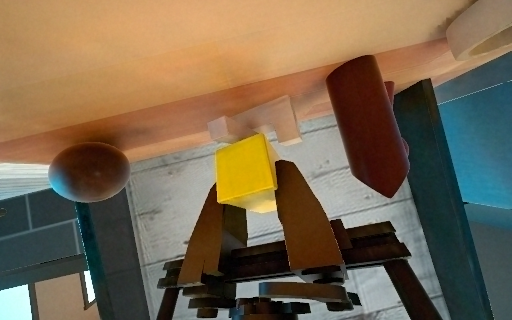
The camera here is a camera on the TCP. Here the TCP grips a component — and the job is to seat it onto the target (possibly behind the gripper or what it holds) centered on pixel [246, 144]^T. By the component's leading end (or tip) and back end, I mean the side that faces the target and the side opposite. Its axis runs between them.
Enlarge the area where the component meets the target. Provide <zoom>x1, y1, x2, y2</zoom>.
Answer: <zoom>180, 100, 320, 240</zoom>
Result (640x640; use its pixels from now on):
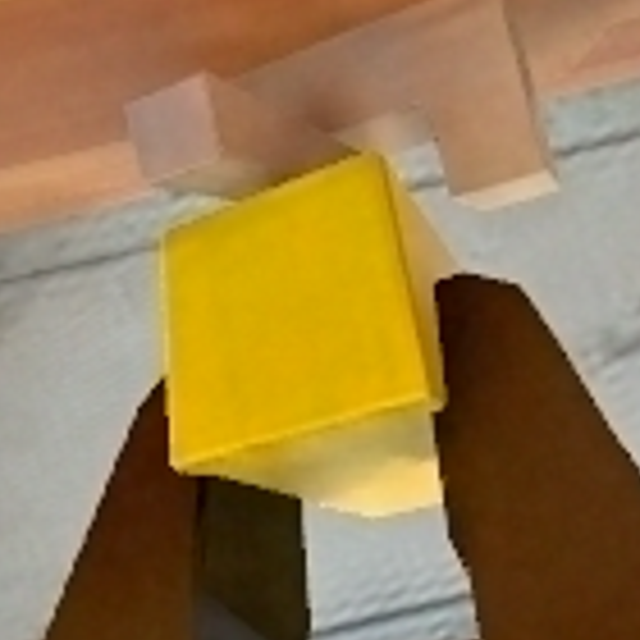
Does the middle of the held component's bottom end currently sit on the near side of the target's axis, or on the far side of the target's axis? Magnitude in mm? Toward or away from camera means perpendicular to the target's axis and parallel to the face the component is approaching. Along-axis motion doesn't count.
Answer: Unclear from this view: somewhere between 10.0 mm to the near side and 6.0 mm to the far side. I'd look again from closer, or from another side.
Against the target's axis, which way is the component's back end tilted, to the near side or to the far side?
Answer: near side
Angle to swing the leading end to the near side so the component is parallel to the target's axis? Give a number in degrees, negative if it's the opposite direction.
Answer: 22.8
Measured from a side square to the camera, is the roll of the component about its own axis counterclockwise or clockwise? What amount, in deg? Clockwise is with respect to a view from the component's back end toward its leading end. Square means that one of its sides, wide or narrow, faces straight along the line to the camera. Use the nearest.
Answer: counterclockwise, 17.9°
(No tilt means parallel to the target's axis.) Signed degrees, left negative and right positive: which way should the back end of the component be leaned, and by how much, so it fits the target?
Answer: +3.8°
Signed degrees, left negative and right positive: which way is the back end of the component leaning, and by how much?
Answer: -3.8°
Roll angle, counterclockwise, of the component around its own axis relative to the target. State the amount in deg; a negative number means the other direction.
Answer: -0.1
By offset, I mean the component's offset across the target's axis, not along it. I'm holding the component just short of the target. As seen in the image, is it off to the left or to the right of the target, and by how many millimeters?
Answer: To the right, 5.4 mm
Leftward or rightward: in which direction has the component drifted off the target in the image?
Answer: Rightward
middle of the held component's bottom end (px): [357, 280]
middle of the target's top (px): [302, 202]
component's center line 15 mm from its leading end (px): [374, 373]
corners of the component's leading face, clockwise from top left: [155, 229], [378, 142], [495, 314], [345, 359]
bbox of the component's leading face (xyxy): [155, 142, 495, 359]
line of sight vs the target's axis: 79.6°
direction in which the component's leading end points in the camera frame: [-0.15, -0.88, 0.45]
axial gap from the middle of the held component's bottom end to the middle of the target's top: 13.5 mm
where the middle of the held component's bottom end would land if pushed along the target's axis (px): [336, 194]
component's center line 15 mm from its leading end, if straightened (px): [381, 377]
